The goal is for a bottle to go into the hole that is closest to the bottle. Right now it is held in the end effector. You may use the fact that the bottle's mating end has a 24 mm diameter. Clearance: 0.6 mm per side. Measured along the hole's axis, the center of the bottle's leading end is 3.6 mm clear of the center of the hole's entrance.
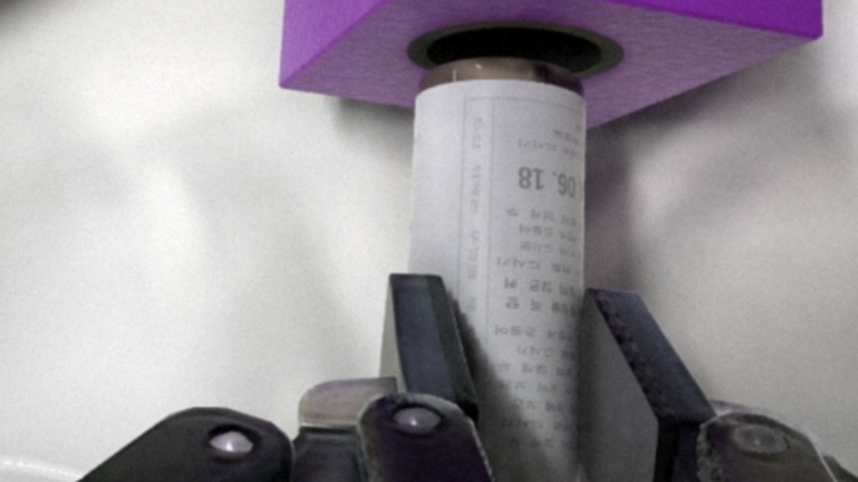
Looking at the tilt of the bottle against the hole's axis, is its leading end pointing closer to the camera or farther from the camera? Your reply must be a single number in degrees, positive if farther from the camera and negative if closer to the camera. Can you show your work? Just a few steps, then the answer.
If it were straight, the bottle would be seen about 74° from end-on
It's seen about 73° from end-on
Its rear end leans 74 - 73 = 1° closer to the camera, so its leading end points farther from the camera
=> 1
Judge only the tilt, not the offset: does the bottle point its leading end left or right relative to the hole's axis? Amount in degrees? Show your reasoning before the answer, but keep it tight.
Leading end at [500, 78]
50 mm back along its center line: [490, 433]
If it were straight, that would be at [488, 433]
The difference has a component of 2.6 px right
At about 7.49 px/mm, that's 2.6 / 7.49 = 0.3 mm
Its rear end leans asin(0.3 / 50) = 0° that way
=> 0 deg
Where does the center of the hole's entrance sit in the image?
[513, 55]
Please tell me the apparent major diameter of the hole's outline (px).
177
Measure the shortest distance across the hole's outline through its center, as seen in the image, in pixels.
52
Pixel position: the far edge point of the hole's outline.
[512, 79]
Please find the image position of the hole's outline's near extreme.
[514, 27]
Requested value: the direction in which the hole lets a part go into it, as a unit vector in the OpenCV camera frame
[0.07, -0.97, 0.21]
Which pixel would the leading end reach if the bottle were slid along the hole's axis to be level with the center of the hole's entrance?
[501, 54]
